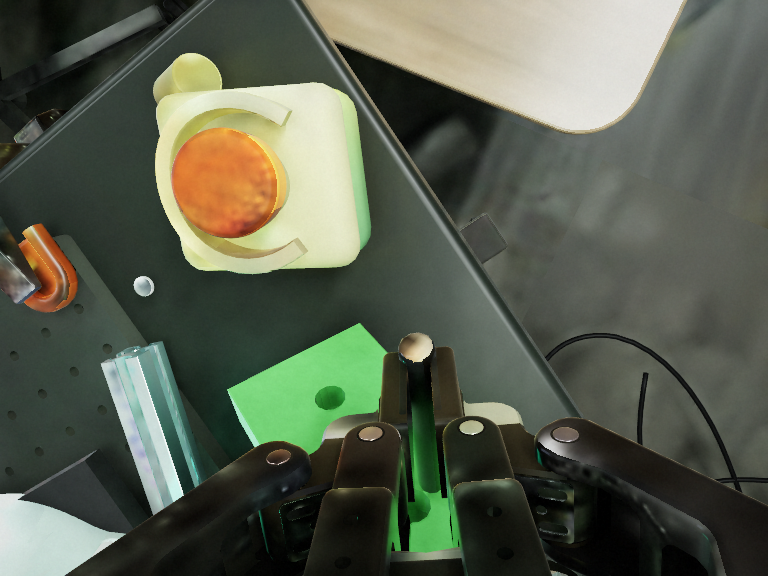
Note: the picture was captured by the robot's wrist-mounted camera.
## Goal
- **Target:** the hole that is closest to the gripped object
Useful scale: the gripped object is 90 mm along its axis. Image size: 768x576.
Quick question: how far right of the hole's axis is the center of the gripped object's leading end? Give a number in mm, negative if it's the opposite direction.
8
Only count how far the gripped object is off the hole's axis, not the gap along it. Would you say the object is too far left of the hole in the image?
No
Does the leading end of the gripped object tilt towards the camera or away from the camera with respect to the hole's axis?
Away
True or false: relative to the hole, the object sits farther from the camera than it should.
True
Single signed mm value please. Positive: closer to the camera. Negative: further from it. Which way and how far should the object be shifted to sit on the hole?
5
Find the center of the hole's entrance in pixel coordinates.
[412, 505]
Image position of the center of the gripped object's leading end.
[431, 482]
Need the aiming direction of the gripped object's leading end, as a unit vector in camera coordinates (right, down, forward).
[0.11, 0.62, 0.77]
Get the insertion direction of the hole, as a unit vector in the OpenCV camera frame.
[0.11, 0.76, 0.64]
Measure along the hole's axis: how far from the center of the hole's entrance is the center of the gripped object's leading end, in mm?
6 mm
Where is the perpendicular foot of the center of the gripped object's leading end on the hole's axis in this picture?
[411, 497]
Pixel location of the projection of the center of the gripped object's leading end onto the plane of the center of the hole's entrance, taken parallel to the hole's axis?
[432, 490]
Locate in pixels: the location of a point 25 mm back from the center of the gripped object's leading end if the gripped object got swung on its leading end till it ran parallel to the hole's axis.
[427, 440]
